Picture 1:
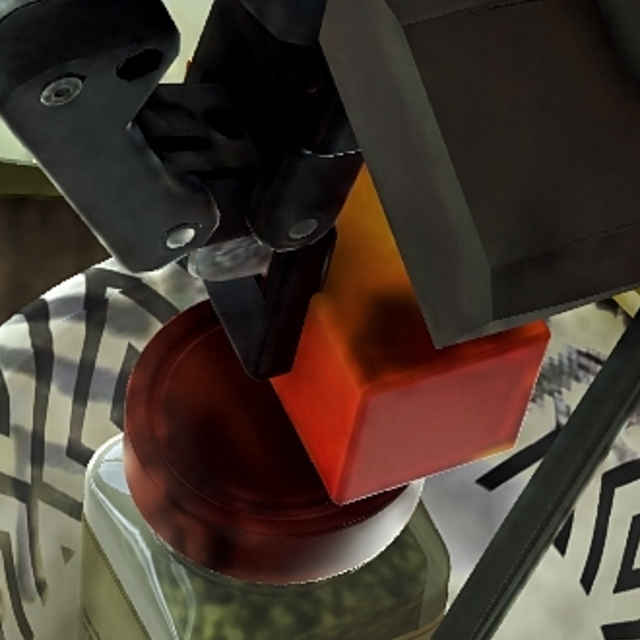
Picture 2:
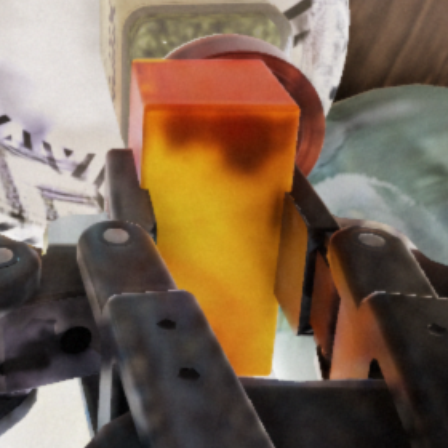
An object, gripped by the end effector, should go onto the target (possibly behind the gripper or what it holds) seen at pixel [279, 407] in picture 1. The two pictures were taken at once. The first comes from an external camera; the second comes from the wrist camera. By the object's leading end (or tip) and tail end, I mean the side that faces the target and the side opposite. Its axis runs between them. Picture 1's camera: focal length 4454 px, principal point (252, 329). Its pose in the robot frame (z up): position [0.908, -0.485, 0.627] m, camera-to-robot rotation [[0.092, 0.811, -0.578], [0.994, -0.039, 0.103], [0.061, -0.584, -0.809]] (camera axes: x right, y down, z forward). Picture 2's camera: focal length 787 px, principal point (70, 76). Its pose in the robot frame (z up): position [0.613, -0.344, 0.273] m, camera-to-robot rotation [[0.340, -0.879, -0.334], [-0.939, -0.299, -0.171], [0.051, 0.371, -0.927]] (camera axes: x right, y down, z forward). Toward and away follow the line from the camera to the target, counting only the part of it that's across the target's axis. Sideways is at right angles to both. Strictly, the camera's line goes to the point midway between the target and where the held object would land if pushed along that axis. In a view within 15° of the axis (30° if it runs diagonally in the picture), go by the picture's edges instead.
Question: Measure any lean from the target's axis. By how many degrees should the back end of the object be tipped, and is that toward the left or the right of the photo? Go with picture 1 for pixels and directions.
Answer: 4°, toward the left.
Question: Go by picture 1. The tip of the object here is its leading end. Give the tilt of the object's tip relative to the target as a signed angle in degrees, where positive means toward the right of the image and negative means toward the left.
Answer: -4°
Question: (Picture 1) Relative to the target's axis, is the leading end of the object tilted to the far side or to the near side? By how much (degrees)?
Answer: far side, 1°
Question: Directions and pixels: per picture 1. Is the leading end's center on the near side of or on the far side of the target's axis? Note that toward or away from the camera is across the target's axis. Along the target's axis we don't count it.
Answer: far side
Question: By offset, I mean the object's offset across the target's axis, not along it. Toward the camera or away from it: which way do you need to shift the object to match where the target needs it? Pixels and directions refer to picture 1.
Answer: Toward
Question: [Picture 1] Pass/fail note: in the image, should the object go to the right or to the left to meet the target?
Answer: To the left
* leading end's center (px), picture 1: (337, 313)
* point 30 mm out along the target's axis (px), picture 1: (293, 282)
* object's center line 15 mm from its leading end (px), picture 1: (352, 252)
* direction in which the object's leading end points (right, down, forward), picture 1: [-0.12, 0.56, 0.82]
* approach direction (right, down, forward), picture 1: [-0.06, 0.58, 0.81]
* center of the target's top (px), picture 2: (233, 139)
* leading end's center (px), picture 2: (189, 182)
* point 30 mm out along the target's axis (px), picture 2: (270, 206)
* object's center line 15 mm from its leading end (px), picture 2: (200, 214)
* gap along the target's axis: 8 mm
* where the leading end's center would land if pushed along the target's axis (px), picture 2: (182, 165)
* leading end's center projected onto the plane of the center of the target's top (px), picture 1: (332, 346)
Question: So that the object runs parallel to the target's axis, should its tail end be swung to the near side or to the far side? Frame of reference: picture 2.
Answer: far side
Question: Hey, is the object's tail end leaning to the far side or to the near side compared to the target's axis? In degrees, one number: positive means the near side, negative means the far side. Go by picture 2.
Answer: 4
